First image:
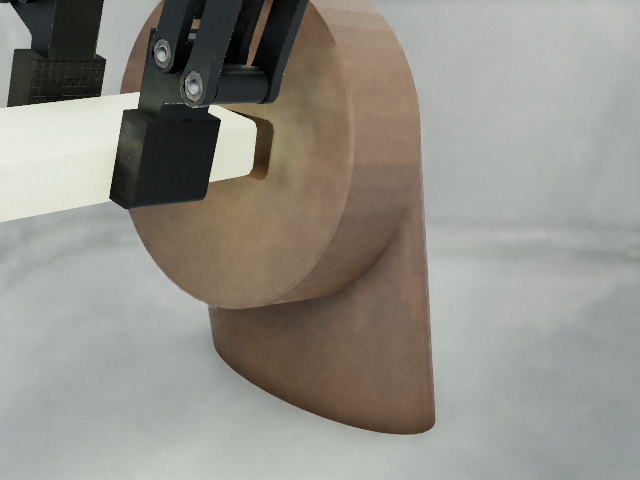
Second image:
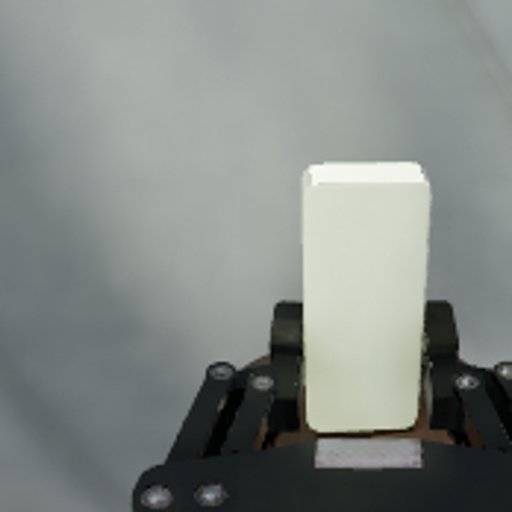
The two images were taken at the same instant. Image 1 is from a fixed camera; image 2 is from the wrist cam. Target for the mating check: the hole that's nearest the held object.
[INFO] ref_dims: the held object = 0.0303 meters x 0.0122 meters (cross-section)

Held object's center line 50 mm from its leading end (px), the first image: (16, 159)
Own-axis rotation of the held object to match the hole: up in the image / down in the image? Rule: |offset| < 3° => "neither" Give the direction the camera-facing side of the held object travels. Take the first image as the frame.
Up
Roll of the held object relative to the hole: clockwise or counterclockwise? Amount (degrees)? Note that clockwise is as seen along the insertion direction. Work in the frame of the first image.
Clockwise, 5°
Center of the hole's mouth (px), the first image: (221, 137)
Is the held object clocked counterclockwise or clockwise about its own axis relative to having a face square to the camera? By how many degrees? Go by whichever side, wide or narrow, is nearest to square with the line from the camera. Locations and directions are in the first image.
Clockwise, 22°
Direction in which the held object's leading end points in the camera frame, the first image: [0.71, -0.18, 0.68]
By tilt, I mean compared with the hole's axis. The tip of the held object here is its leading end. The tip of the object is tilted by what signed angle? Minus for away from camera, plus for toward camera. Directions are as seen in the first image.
+4°
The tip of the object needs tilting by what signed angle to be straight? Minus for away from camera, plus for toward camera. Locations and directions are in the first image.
-4°
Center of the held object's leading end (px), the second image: (361, 419)
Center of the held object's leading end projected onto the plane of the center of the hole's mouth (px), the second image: (361, 427)
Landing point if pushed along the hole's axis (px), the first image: (229, 129)
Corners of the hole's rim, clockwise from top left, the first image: (179, 96), (275, 122), (266, 182), (172, 152)
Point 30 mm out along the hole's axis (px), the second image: (367, 350)
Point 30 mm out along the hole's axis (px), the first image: (115, 137)
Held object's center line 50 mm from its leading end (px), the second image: (364, 274)
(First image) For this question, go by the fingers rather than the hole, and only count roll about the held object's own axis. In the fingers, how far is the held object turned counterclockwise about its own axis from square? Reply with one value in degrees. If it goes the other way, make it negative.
3
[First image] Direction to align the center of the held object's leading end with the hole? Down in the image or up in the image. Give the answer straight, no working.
Down
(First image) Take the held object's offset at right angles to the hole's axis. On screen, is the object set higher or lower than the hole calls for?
higher
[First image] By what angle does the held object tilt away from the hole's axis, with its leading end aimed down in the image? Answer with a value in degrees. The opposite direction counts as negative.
-7
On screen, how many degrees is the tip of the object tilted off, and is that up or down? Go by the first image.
7°, up
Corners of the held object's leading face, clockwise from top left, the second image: (309, 407), (408, 403), (414, 430), (310, 434)
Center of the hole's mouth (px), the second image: (367, 419)
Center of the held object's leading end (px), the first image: (217, 129)
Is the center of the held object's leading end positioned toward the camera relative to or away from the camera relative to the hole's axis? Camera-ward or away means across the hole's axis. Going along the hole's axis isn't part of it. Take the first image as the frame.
Toward
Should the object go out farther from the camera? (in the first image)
Yes
